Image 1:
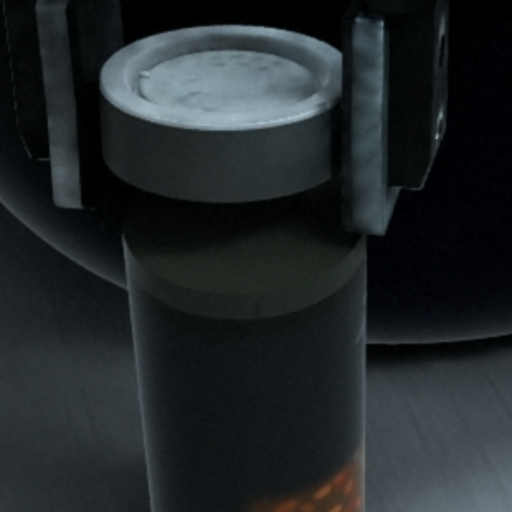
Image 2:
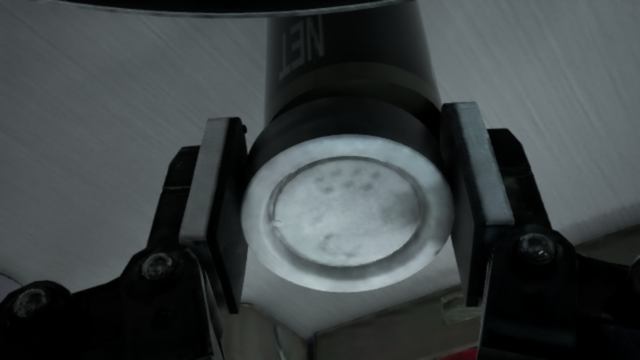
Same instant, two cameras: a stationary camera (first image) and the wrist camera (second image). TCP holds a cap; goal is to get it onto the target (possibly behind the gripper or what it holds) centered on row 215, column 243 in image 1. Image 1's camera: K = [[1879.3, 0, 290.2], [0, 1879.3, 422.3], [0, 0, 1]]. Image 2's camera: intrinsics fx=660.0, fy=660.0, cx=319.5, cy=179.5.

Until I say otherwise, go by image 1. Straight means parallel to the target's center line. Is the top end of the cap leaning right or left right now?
Right
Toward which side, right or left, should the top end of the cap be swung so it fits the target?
left
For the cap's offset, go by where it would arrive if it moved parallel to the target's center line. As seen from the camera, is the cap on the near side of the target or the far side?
far
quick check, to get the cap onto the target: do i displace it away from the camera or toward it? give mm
toward the camera, 4.0 mm
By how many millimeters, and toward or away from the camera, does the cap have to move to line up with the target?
4.0 mm toward the camera.
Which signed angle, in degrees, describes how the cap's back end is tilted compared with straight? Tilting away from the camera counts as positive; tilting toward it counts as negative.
+10°
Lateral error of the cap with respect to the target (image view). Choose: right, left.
Left
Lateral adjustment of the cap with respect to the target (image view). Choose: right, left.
Right
